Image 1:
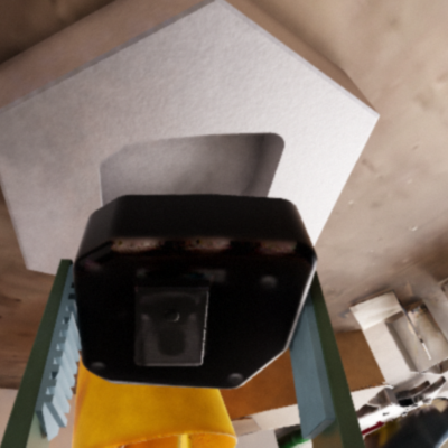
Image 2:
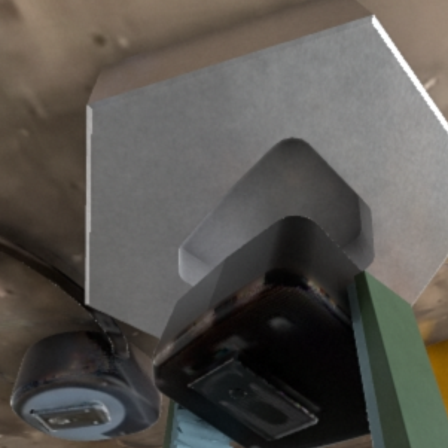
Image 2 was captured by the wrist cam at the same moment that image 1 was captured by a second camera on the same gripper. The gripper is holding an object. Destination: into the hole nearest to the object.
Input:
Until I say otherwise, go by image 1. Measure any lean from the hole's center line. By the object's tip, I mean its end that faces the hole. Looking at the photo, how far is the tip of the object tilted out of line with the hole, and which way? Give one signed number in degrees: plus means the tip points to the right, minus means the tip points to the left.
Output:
7°
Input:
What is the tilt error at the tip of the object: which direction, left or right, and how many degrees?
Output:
Right, 7°
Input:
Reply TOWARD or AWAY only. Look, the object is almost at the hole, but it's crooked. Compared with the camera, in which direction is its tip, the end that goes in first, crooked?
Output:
AWAY
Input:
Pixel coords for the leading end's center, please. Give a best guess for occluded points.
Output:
(187, 267)
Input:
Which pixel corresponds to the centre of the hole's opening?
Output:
(187, 199)
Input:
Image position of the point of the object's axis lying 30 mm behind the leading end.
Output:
(187, 330)
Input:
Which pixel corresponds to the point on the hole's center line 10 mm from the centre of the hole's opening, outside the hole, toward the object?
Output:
(191, 216)
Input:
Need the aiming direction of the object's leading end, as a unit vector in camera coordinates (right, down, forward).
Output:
[-0.01, -0.55, 0.83]
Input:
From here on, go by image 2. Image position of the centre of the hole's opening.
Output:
(281, 251)
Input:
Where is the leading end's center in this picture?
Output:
(286, 325)
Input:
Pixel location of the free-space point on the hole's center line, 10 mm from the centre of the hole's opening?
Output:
(285, 267)
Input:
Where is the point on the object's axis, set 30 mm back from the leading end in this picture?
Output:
(273, 396)
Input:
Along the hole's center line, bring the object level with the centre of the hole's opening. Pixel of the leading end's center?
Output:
(272, 261)
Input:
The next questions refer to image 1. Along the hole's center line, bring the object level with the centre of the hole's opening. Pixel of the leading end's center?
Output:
(174, 201)
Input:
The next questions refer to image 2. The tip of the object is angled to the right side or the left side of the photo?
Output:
It is angled to the right side.
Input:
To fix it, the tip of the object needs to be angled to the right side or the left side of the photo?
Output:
It needs to be angled to the left side.
